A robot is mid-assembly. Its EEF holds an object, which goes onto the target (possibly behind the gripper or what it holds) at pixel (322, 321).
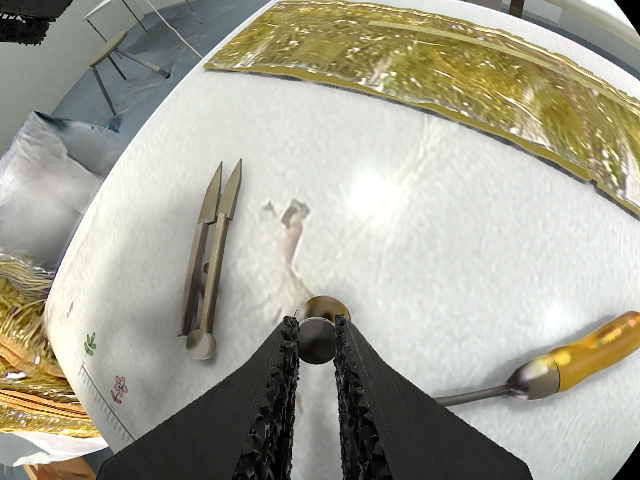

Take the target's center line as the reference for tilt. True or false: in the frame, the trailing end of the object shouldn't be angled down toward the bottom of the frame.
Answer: True
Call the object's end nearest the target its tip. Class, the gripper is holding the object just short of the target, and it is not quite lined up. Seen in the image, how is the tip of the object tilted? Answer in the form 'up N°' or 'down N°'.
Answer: up 15°
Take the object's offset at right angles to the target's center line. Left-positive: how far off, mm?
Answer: -3.3 mm
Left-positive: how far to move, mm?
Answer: 3.3 mm
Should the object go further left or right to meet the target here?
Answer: left
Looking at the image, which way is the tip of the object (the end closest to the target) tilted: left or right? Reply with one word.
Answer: left
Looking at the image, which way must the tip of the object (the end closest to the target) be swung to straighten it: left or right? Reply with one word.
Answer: right
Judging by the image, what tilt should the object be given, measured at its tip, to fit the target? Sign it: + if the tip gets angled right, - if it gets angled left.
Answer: 13°
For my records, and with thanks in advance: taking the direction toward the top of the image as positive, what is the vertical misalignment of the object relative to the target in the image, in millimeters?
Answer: -8.5 mm
